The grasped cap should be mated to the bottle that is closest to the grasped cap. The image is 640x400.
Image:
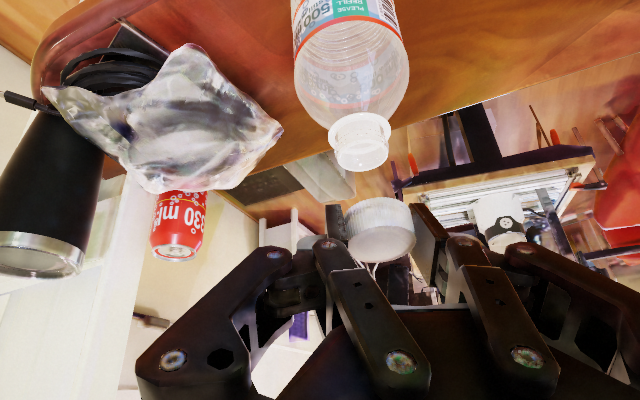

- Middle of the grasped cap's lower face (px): (376, 218)
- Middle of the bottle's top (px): (362, 157)
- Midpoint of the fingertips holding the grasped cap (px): (373, 223)
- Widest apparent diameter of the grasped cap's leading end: 69 px
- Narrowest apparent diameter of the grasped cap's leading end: 40 px
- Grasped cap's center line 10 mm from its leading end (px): (379, 236)
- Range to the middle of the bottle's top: 18.6 cm
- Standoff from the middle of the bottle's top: 34 mm
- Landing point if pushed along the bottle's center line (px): (366, 156)
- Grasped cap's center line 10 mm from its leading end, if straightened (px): (379, 238)
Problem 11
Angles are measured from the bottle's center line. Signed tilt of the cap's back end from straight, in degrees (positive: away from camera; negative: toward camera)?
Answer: -10°
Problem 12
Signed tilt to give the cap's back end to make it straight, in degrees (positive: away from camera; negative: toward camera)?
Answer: +10°
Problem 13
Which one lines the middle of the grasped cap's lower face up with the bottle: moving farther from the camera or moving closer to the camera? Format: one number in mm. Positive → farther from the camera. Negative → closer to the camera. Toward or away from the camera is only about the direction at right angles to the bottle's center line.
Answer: 0
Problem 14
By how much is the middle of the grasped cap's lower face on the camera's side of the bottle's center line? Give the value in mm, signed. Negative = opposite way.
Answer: 0
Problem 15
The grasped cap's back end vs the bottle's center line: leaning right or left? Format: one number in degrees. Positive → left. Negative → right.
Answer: -2
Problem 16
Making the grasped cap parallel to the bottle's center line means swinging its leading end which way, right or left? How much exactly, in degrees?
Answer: Right, 2 degrees
